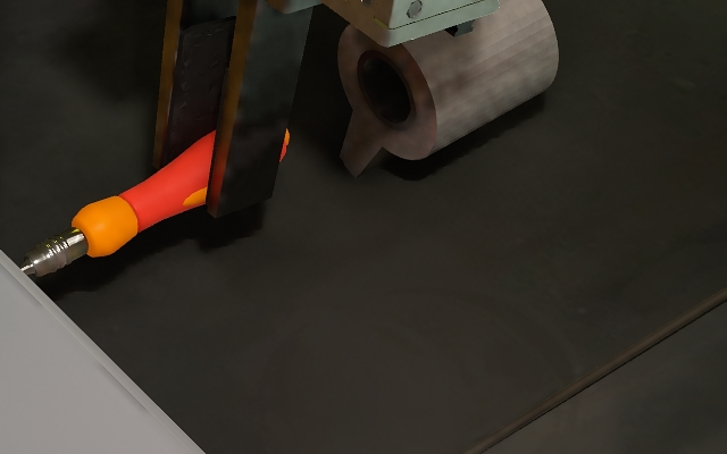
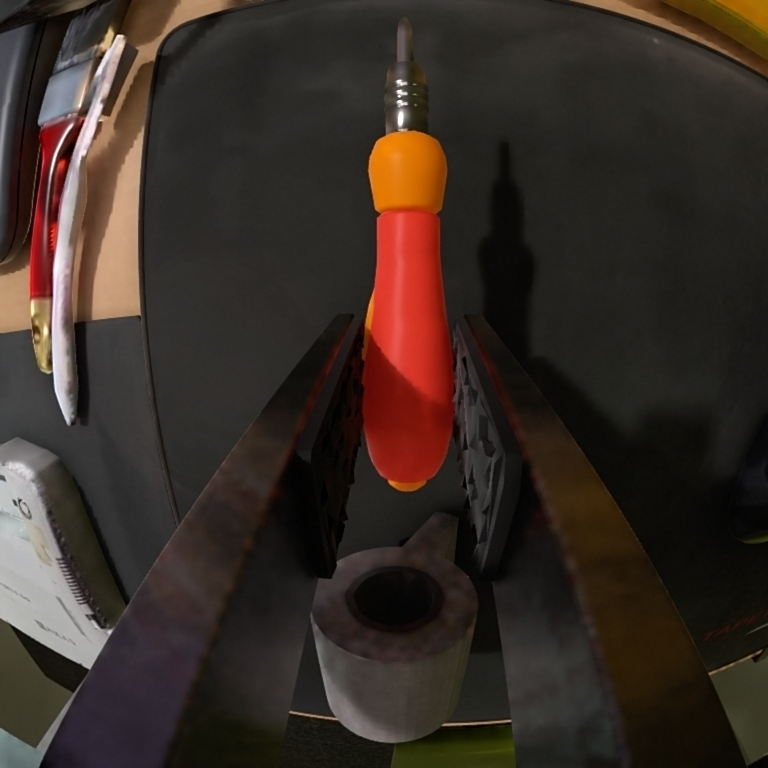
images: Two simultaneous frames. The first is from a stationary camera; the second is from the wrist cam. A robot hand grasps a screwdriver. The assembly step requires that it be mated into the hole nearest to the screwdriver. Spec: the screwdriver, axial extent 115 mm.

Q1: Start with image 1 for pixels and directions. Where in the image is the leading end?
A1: [284, 130]
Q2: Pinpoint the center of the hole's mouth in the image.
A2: [386, 91]
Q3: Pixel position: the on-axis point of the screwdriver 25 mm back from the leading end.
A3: [223, 163]
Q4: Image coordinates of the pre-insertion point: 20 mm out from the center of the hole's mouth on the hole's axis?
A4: [340, 115]
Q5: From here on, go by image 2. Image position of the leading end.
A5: [407, 487]
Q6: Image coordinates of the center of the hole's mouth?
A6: [393, 596]
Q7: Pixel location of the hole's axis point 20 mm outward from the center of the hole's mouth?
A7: [393, 546]
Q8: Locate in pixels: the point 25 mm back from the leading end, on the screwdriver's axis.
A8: [408, 387]
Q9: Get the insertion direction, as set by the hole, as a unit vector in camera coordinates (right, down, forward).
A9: [0.01, 0.97, 0.26]
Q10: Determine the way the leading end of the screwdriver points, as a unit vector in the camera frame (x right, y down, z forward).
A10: [0.01, 0.97, 0.25]
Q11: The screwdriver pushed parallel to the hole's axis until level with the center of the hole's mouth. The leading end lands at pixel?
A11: [404, 603]
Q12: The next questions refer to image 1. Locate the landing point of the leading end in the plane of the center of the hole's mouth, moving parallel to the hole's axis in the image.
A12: [380, 79]
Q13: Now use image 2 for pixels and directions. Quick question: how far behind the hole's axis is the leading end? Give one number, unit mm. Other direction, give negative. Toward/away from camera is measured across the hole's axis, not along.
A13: -3.0
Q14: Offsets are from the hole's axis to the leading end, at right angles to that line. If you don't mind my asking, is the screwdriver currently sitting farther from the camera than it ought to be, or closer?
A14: closer
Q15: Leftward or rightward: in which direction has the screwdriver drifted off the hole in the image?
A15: Rightward
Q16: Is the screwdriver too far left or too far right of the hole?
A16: right
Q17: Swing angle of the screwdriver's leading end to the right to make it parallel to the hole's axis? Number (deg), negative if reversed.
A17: 0
